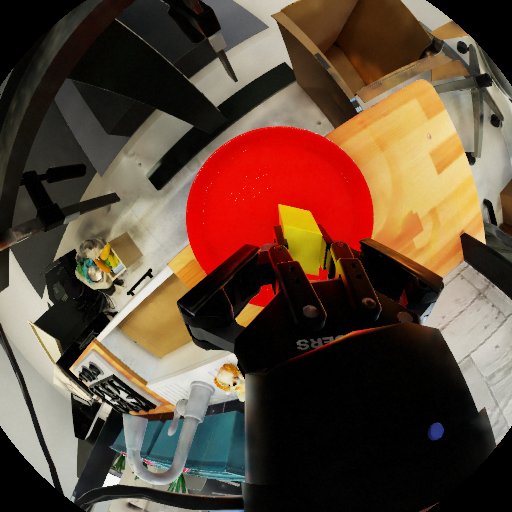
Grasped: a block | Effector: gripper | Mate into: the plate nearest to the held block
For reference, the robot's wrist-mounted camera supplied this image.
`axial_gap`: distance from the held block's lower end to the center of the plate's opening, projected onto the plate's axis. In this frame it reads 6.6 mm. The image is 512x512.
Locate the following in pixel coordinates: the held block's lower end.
(295, 227)
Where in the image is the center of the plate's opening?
(280, 227)
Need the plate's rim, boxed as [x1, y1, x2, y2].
[187, 129, 371, 306]
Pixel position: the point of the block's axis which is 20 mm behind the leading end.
(298, 239)
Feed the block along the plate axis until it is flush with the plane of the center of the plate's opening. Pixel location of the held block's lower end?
(294, 225)
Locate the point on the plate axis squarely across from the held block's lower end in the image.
(281, 230)
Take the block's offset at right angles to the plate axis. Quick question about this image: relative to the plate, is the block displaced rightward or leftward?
It's displaced rightward.
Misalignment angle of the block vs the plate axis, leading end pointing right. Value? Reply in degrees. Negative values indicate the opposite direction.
-1
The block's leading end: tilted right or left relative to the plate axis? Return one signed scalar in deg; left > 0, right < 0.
1
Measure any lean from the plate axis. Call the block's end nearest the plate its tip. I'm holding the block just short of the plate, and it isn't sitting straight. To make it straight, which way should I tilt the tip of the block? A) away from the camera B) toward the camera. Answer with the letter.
A
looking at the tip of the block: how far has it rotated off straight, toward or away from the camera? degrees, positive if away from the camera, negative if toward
-14°
